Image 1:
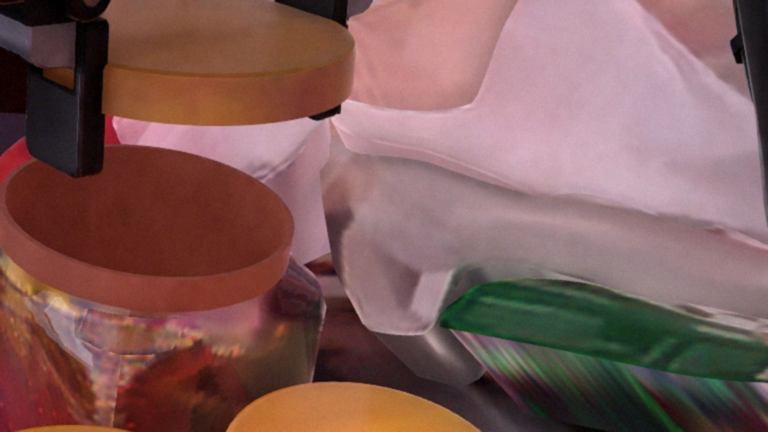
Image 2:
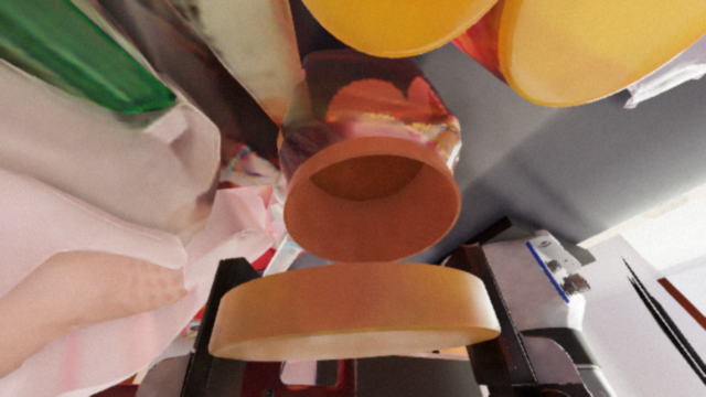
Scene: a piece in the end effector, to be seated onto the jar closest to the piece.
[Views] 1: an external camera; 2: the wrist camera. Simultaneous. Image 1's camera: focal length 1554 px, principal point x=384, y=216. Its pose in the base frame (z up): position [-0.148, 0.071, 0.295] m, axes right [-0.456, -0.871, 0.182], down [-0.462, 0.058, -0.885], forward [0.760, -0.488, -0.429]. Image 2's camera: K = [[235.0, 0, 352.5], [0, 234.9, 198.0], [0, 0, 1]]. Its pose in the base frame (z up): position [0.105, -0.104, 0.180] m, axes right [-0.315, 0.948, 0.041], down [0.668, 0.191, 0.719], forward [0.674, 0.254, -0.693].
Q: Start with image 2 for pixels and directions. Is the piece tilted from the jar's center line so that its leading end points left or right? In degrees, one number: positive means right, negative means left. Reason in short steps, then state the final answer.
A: Leading end at x=354, y=308
10 mm back along its center line: x=356, y=344
If it were straight, that would be at x=356, y=343
The difference has a component of 0.2 px right
At about 3.34 px/mm, that's 0.2 / 3.34 = 0.1 mm
Its tail end leans asin(0.1 / 10) = 1° that way, so its leading end points left
Answer: -1
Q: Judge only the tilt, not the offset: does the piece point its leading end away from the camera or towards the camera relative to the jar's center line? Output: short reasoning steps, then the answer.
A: Leading end at x=354, y=308
10 mm back along its center line: x=356, y=344
If it were straight, that would be at x=356, y=343
The difference has a component of 1.0 px away from the camera
At about 0.84 px/mm, that's 1.0 / 0.84 = 1.2 mm
Its tail end leans asin(1.2 / 10) = 7° that way, so its leading end points towards the camera
Answer: Towards
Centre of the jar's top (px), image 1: x=149, y=206
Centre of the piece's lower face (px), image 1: x=193, y=74
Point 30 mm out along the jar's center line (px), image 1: x=163, y=97
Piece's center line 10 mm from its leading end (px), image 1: x=195, y=34
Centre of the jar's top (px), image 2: x=372, y=223
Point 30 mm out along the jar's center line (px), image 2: x=380, y=292
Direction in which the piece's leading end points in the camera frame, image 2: [-0.06, -0.80, 0.60]
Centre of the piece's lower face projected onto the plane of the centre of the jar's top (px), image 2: x=350, y=224
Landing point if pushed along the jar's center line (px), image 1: x=176, y=199
